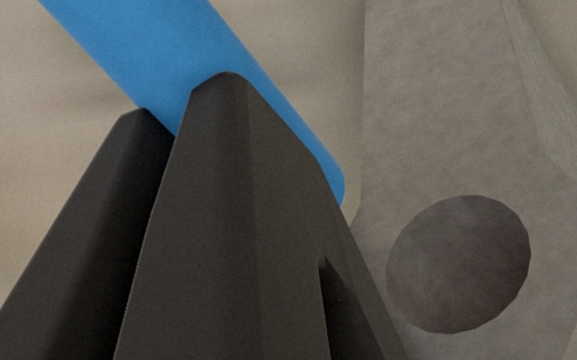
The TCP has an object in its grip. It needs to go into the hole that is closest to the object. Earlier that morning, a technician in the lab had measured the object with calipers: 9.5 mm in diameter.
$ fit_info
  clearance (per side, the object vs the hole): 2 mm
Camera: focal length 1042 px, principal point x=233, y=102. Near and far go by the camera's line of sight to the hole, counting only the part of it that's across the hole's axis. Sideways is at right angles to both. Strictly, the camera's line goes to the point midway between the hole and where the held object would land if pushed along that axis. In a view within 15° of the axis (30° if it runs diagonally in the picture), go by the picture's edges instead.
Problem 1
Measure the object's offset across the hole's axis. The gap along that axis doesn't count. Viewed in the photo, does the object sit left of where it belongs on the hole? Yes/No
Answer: Yes
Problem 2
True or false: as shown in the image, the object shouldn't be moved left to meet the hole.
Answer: True
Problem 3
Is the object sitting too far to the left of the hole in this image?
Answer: Yes
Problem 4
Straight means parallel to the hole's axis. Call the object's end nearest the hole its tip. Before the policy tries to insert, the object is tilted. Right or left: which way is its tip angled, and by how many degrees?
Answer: Left, 3 degrees
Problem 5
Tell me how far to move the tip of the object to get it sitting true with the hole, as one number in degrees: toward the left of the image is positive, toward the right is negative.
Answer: -3°
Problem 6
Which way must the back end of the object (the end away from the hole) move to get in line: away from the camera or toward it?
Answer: Away from the camera
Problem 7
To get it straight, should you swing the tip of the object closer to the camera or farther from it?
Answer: closer
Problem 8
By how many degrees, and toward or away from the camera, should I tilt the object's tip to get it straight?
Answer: 5 degrees, toward the camera.
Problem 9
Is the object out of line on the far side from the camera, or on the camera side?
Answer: On the far side from the camera, 9.4 mm.
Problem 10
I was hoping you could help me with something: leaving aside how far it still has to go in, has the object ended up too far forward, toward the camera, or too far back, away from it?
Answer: back
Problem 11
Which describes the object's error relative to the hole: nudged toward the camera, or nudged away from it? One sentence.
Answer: It's nudged away from the camera.
